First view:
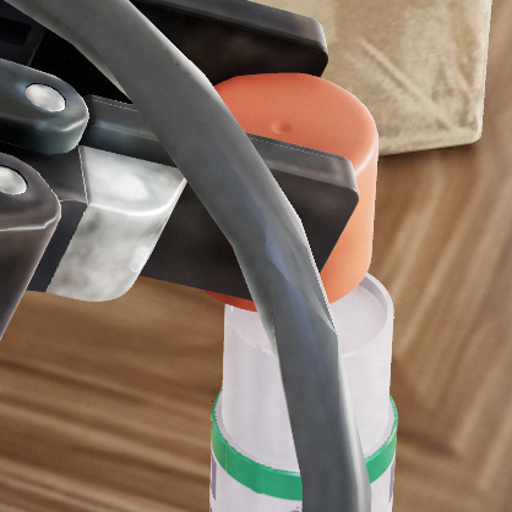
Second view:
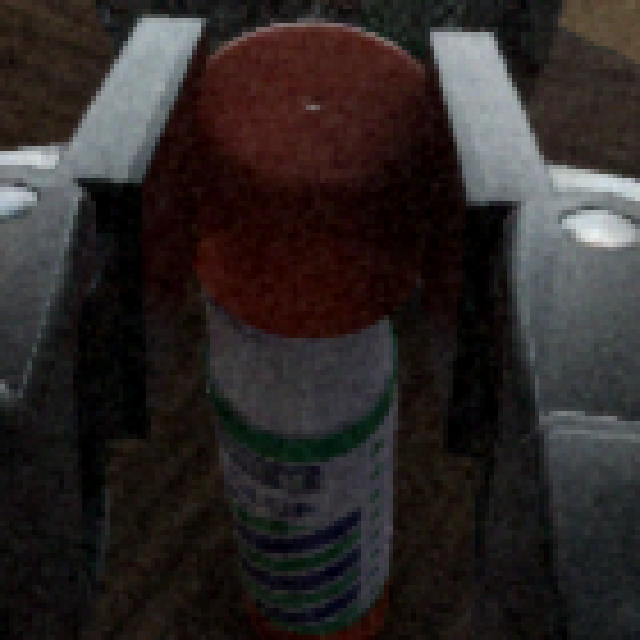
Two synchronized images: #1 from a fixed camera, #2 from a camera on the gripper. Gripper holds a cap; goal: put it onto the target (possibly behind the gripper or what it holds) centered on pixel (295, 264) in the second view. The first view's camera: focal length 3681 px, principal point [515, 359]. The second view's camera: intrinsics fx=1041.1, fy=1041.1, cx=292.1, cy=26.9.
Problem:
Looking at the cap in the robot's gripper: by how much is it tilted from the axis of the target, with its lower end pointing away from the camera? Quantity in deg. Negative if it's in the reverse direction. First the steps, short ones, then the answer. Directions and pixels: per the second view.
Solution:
If it were straight, the cap would be seen about 38° from end-on
It's seen about 38° from end-on
Its tail end leans 38 - 38 = 0°
Answer: 0
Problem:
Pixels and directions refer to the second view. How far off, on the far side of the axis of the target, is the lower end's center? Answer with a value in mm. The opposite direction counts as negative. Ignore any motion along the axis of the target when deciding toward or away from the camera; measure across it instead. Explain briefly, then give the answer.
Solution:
The second view: lower end at [307, 238], target at [295, 264]
The first view: lower end at [274, 250], target at [309, 308]
Let g be the gap along the axis, d the offset away from the second view's camera, and s the offset to the right in the second view
s ≈ 1.7 mm
In the second view it looks 2.7 mm out along the axis: 0.6 g + 0.8 d - 0.01 s = 2.7
In the first view it looks -5.1 mm across the axis (right is positive): 0.97 d + 0.25 s = -5.1
Solving: g = 12.1 mm, d = -5.7 mm
Answer: -5.7
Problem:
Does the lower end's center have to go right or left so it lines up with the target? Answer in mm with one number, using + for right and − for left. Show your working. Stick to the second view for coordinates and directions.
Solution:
Lower end at [307, 238], target at [295, 264]
Gap along the axis ≈ 12.2 mm
Pushed straight on, it lands at [311, 302]
Its miss has a component of 13.9 px right
Scale that way ≈ 8.26 px/mm
Offset = 13.9 / 8.26 = 1.7 mm
Answer: -1.7
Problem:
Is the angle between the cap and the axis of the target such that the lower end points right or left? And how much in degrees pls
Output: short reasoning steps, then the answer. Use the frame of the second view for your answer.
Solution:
Lower end at [307, 238]
20 mm back along its center line: [313, 110]
If it were straight, that would be at [301, 110]
The difference has a component of 12.2 px right
At about 10.1 px/mm, that's 12.2 / 10.1 = 1.2 mm
Its tail end leans asin(1.2 / 20) = 3° that way, so its lower end points left
Answer: Left, 3°
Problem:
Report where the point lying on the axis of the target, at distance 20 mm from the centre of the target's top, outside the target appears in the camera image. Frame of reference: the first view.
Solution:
[314, 192]
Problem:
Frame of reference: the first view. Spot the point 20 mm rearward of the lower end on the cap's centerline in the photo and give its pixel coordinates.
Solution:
[280, 136]
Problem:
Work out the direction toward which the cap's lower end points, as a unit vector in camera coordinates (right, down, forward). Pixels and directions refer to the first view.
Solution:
[-0.08, 0.73, 0.67]
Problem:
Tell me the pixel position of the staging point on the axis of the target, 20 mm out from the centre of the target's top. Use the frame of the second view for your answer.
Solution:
[287, 153]
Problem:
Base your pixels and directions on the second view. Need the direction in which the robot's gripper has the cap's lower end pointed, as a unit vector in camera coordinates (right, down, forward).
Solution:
[-0.02, 0.76, 0.65]
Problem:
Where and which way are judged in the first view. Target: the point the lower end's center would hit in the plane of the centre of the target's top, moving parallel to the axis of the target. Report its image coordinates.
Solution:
[271, 320]
